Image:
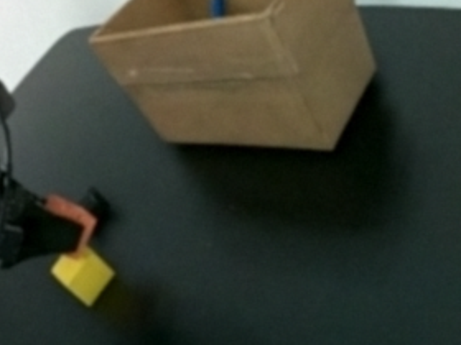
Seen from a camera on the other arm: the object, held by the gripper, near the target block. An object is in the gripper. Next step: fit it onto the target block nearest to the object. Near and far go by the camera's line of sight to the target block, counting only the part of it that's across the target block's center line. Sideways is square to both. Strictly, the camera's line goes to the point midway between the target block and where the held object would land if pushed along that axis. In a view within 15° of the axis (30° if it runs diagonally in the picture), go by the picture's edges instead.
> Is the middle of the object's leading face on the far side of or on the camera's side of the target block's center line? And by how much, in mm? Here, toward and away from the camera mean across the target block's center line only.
Hard to tell from this view: somewhere between 9.0 mm to the camera's side and 2.0 mm to the far side. A closer look or another angle would help.
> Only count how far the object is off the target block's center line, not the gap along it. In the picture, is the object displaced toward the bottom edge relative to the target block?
No
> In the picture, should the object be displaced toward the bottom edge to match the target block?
Yes
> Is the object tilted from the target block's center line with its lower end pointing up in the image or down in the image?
up
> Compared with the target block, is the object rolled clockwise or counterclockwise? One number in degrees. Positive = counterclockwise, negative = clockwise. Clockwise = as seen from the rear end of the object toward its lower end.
0
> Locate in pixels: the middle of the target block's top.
(71, 261)
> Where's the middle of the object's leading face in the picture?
(79, 233)
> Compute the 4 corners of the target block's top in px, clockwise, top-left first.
(76, 237), (93, 251), (66, 286), (50, 270)
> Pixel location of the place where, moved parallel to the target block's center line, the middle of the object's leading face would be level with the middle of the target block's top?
(88, 242)
